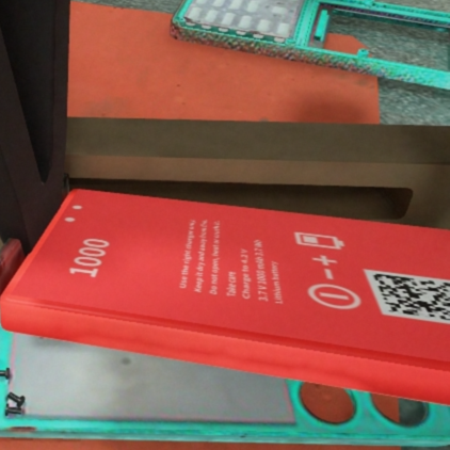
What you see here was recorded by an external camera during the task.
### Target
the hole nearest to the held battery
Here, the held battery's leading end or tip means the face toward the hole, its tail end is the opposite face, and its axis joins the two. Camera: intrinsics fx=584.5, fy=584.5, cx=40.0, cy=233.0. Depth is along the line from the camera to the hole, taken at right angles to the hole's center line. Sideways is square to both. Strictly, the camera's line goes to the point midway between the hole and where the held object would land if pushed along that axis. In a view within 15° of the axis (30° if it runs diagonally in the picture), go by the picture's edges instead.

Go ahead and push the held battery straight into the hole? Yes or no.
No. Swing the held battery's tail end 8 deg right and 13 deg away from the camera, pivoting on its leading end. Shift the held battery 1.2 mm left and 2.7 mm away from the camera. Then slide it straight in.
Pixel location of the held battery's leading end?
x=239, y=217
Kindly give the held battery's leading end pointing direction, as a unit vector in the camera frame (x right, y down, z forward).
[0.27, -0.42, 0.87]
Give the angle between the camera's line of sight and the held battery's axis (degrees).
23 deg
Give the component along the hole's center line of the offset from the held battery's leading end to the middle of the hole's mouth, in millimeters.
9.5 mm
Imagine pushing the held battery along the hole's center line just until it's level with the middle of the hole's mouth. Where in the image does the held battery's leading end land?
x=228, y=191
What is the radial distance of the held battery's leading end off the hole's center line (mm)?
2.9 mm
